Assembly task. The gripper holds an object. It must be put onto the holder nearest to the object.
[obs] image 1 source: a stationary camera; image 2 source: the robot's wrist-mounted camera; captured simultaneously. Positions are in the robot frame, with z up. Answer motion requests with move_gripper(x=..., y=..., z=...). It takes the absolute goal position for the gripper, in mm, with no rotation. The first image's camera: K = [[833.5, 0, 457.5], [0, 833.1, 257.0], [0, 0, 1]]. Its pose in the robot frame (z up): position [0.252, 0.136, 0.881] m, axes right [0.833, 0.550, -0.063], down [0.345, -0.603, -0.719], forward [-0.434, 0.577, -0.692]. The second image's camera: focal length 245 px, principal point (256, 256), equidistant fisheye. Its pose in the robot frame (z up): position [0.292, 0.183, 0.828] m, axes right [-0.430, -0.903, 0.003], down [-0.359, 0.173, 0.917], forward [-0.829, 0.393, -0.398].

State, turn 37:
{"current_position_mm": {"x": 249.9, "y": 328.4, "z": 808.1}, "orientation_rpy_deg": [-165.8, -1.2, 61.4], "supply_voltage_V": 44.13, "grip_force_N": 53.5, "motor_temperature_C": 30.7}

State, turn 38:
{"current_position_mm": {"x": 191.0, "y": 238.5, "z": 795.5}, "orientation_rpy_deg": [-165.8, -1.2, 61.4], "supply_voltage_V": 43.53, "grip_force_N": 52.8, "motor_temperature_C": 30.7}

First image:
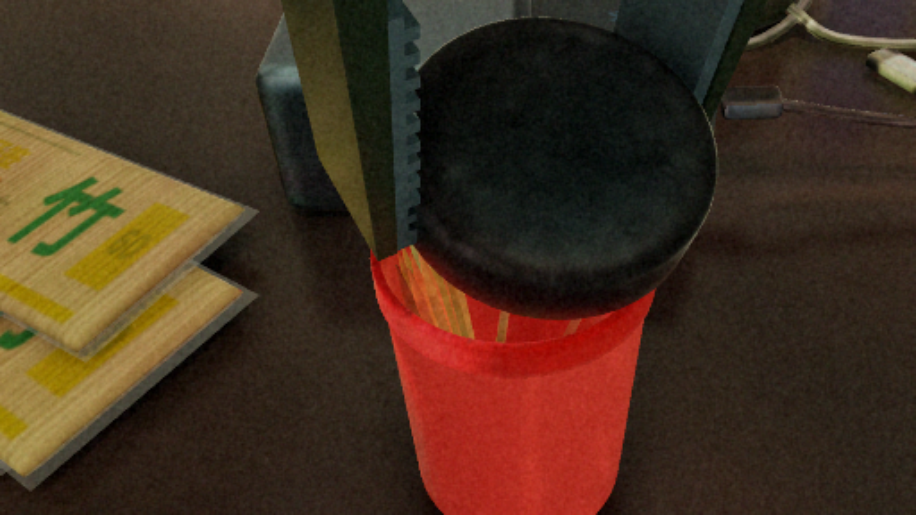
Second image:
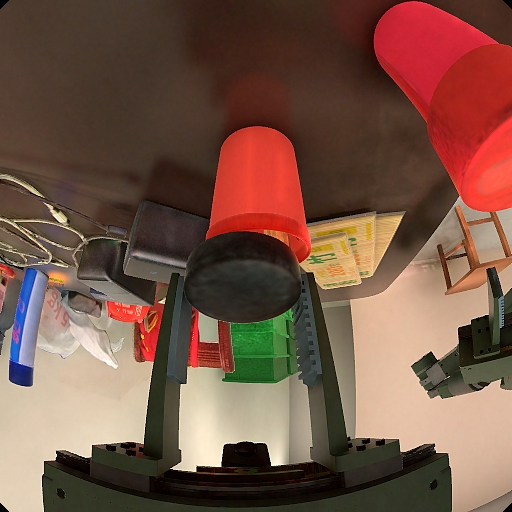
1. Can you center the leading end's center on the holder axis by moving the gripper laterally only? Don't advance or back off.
move_gripper(x=188.4, y=231.8, z=795.5)
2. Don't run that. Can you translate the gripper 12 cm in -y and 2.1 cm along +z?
move_gripper(x=191.0, y=118.5, z=816.5)
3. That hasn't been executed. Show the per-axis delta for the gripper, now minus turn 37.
{"x": -58.9, "y": -89.9, "z": -12.6}
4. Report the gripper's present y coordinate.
238.5 mm
